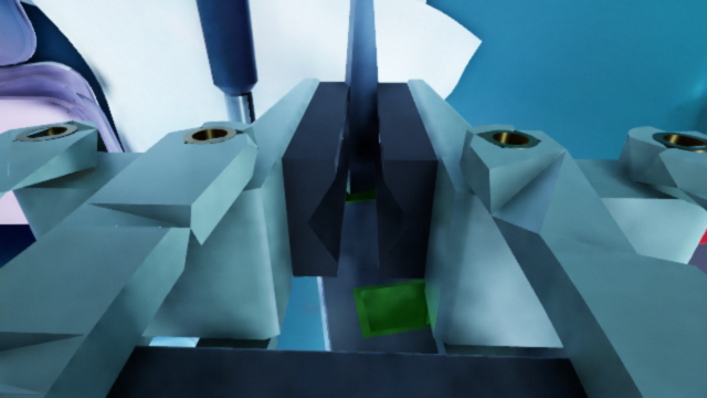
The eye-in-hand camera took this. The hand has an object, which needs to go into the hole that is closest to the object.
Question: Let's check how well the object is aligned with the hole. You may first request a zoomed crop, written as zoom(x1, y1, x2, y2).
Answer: zoom(270, 60, 420, 210)
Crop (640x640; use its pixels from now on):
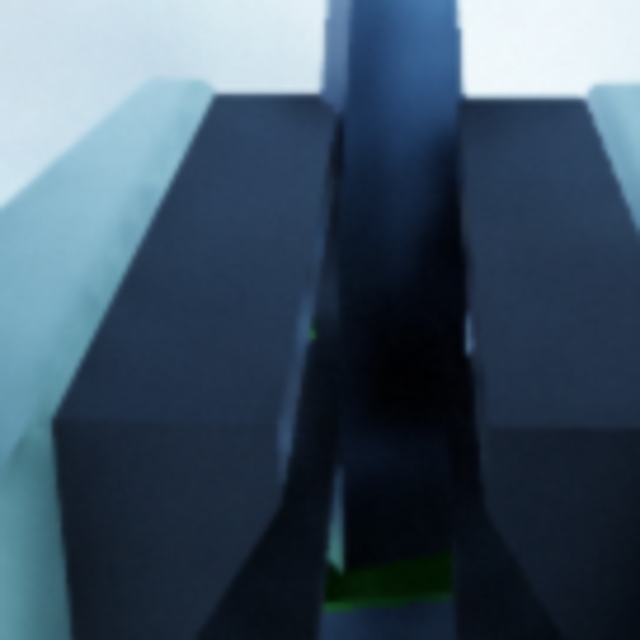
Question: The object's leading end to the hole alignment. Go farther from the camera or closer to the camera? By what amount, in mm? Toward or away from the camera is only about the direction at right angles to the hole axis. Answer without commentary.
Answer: 0.4 mm farther
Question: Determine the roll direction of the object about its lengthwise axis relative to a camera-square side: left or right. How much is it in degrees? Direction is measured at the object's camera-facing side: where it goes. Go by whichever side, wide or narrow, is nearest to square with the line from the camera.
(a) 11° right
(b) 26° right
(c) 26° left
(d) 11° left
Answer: b
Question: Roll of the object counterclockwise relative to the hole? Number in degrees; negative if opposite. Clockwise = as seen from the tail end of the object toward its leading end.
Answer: 15
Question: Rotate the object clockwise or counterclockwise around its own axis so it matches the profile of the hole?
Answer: clockwise
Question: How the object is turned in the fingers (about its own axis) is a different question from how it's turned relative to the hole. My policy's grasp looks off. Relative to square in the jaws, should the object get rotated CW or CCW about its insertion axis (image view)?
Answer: CW
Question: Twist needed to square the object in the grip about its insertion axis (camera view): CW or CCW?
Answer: CW
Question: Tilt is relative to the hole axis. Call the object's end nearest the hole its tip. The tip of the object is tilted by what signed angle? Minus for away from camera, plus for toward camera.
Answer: +5°
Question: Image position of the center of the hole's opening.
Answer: (394, 556)
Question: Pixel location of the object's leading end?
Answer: (386, 550)
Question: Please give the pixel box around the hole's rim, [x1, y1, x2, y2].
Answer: [278, 510, 518, 605]
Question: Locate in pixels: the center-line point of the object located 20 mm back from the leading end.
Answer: (389, 256)
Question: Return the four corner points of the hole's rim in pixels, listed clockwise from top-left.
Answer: (278, 528), (484, 510), (518, 585), (296, 605)
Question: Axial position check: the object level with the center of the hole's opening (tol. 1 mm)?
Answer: yes
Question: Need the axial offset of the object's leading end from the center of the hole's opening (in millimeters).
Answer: 0.7
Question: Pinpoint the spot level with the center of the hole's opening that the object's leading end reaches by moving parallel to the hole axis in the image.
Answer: (386, 559)
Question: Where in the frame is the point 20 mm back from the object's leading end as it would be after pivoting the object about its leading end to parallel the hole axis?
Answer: (387, 264)
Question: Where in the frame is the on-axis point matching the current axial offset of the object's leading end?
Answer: (394, 547)
